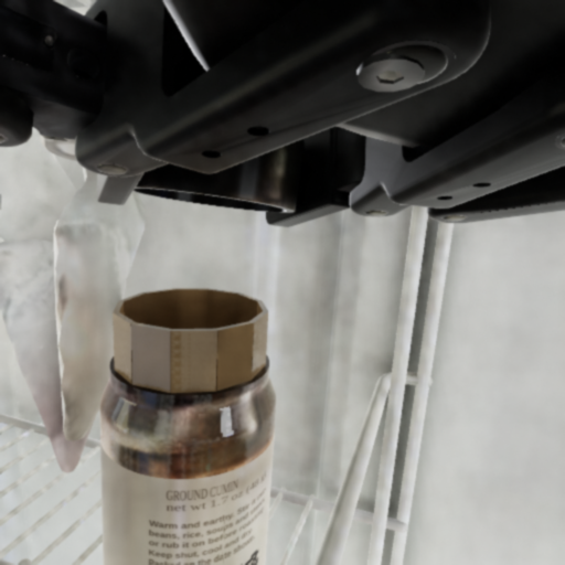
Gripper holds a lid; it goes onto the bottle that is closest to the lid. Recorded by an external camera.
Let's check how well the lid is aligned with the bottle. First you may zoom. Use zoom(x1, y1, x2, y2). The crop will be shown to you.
zoom(60, 120, 360, 420)
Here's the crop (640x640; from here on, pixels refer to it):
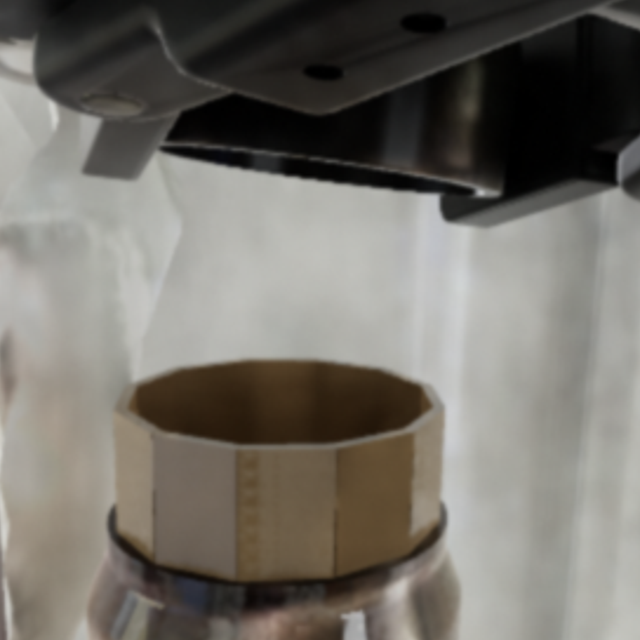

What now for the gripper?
Tilt the lid's upper end 5 deg to the left and 7 deg nearer to the camera, pivoting on its bottom. Shift the lid 4.2 mm to the left and 8.7 mm nearer to the camera. Then slide it straight on.

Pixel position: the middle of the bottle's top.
[284, 395]

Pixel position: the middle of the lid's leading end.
[323, 172]

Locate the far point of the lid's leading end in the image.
[318, 181]

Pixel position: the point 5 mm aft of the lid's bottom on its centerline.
[328, 131]

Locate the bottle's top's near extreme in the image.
[280, 451]

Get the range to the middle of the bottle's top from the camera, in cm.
12.0 cm

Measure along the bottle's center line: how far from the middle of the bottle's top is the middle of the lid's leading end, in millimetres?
26.1 mm

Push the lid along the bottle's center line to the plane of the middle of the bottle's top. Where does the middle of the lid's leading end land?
[318, 376]

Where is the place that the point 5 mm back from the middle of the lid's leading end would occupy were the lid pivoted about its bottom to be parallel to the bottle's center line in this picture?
[324, 131]
